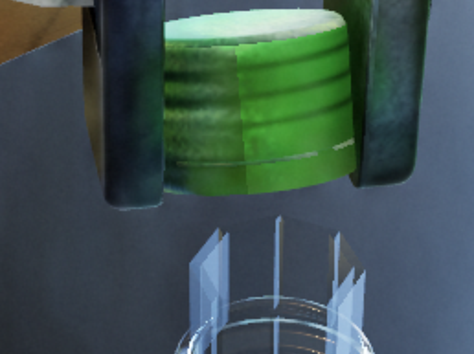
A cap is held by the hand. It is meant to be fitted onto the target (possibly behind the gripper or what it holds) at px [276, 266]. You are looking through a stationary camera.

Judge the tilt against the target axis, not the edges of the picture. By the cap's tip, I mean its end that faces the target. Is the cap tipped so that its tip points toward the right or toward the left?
Its tip points toward the right.

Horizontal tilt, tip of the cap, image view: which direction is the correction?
Left

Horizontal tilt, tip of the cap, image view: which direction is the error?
Right

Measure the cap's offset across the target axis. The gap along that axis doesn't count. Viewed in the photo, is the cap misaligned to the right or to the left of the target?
Left

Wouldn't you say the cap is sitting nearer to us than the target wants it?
No

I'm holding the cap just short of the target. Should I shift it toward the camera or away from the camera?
I should shift it toward the camera.

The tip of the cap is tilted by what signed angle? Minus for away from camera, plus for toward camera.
+24°

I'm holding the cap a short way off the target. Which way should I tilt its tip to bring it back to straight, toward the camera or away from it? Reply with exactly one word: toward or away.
away
